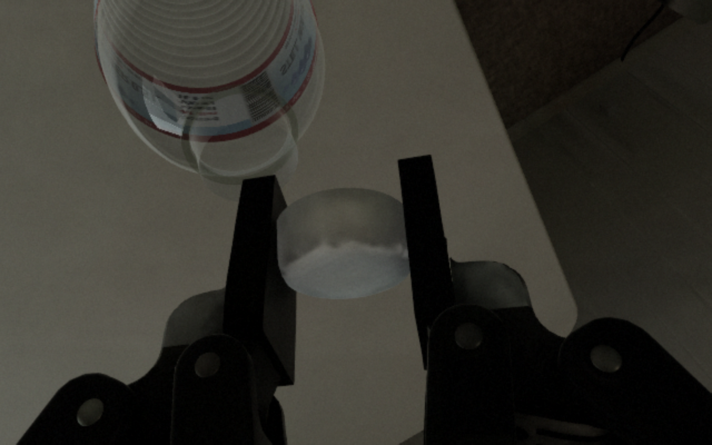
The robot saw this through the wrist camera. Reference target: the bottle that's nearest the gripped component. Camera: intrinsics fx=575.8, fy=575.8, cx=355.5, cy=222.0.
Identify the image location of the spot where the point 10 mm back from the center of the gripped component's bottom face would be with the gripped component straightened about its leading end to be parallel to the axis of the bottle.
(358, 257)
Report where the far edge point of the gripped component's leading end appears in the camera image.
(356, 254)
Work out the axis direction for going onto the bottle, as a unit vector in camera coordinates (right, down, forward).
[-0.32, -0.65, 0.69]
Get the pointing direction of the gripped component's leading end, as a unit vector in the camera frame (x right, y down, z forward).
[-0.07, -0.86, 0.51]
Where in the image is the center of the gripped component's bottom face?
(343, 224)
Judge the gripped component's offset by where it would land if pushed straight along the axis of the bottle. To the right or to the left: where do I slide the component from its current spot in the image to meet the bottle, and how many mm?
To the left, 14 mm
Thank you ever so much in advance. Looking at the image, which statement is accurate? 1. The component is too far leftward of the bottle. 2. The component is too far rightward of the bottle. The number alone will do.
2
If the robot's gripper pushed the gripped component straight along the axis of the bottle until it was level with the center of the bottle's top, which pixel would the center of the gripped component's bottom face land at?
(316, 165)
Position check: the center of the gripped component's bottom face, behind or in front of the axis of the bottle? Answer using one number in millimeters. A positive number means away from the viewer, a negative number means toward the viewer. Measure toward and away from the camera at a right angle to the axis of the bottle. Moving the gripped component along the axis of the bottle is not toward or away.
8
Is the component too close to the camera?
No.
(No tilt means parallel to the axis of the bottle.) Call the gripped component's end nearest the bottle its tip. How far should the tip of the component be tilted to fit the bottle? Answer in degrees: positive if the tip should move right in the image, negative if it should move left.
-17°
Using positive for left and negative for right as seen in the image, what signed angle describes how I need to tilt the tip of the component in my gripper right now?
17°
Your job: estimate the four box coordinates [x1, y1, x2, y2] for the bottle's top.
[198, 120, 298, 201]
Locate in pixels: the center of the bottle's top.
(249, 163)
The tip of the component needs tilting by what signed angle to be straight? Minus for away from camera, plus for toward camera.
-13°
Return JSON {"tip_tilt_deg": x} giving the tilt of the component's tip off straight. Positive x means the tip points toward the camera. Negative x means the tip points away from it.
{"tip_tilt_deg": 13}
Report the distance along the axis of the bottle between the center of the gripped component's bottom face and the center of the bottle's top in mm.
21 mm
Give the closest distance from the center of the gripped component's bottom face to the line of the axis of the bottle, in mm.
16 mm
